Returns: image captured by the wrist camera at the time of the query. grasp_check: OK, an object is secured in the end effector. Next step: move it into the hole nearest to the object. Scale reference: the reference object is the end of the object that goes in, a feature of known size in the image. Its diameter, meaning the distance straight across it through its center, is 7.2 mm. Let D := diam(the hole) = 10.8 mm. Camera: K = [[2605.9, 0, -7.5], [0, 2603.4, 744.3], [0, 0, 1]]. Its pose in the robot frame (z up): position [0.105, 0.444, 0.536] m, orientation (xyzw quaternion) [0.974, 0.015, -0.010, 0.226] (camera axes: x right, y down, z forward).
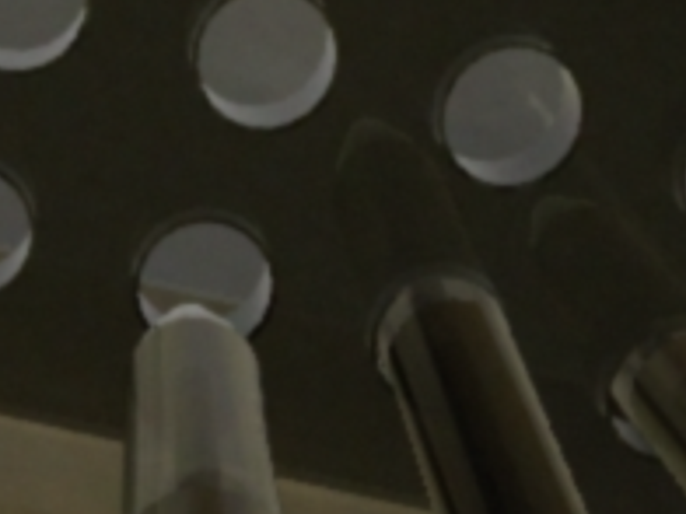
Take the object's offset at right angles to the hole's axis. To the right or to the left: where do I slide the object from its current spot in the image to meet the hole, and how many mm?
To the right, 2 mm
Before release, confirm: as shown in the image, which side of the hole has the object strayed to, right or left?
Left
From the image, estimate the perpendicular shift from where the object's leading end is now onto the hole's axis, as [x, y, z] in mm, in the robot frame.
[1.2, 2.4, 0.0]
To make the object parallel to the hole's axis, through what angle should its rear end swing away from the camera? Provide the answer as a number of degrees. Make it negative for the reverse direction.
1
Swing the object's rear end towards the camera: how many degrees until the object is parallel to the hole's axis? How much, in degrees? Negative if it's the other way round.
-1
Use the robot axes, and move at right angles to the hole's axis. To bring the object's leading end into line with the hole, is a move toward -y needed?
no
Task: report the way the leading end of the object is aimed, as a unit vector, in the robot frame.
[0.03, -0.01, -1.00]
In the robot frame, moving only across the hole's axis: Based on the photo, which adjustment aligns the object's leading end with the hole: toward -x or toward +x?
+x
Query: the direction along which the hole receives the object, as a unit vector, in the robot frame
[0.00, 0.00, -1.00]
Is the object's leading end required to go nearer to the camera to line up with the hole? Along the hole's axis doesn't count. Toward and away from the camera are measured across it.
yes
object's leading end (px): [189, 322]
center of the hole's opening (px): [205, 288]
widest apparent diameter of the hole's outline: 134 px
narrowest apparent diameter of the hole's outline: 127 px
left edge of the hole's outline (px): [139, 299]
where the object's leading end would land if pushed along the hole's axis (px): [188, 316]
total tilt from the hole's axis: 2°
